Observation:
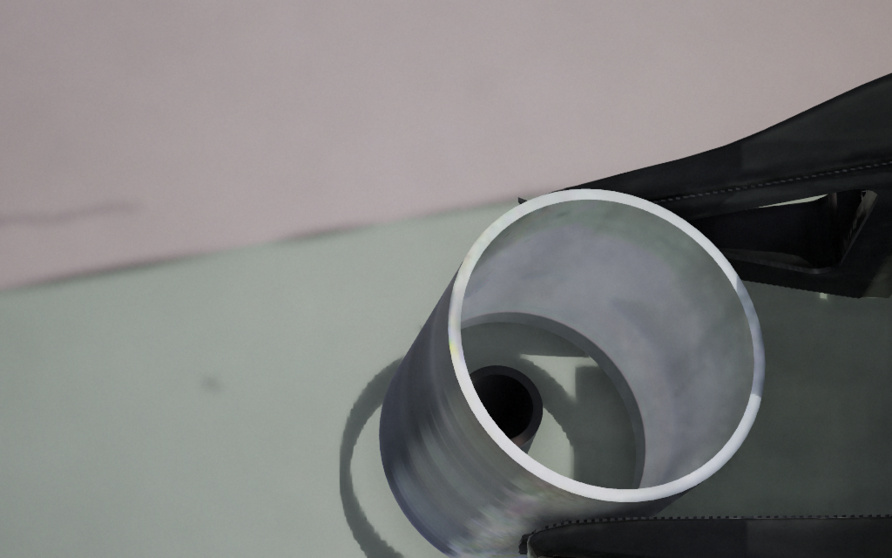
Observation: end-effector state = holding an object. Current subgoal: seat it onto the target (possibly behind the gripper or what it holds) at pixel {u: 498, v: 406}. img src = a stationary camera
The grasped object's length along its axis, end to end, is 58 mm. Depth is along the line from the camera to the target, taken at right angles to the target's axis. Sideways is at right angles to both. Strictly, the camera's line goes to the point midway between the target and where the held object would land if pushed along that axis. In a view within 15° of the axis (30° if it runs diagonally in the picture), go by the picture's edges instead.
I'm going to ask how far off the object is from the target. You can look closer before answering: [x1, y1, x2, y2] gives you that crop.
[350, 168, 740, 558]
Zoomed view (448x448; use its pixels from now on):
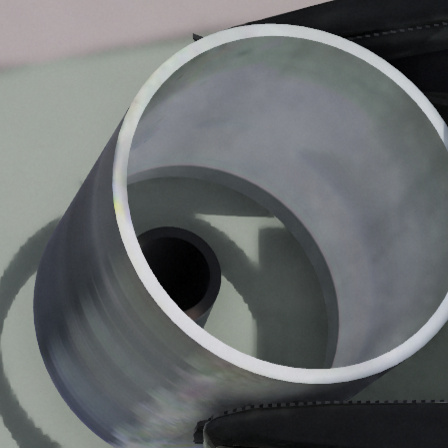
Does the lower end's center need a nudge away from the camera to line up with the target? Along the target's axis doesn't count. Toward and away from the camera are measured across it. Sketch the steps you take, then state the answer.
Lower end at (188, 314), target at (170, 274)
Gap along the axis ≈ 5.6 mm
Pushed straight on, it lands at (184, 324)
Its miss has a component of 41.8 px toward the camera
Scale that way ≈ 5.43 px/mm
Offset = 41.8 / 5.43 = 7.7 mm
Answer: Yes
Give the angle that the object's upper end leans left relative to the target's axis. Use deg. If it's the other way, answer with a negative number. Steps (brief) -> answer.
Lower end at (188, 314)
50 mm back along its center line: (280, 215)
If it were straight, that would be at (232, 206)
The difference has a component of 48.4 px right
At about 6.92 px/mm, that's 48.4 / 6.92 = 7.0 mm
Its upper end leans asin(7.0 / 50) = 8° that way, so its lower end points left
Answer: -8
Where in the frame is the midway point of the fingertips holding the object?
(212, 239)
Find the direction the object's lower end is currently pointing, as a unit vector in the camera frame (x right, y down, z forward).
[-0.23, 0.38, 0.90]
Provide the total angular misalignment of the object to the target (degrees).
8 degrees
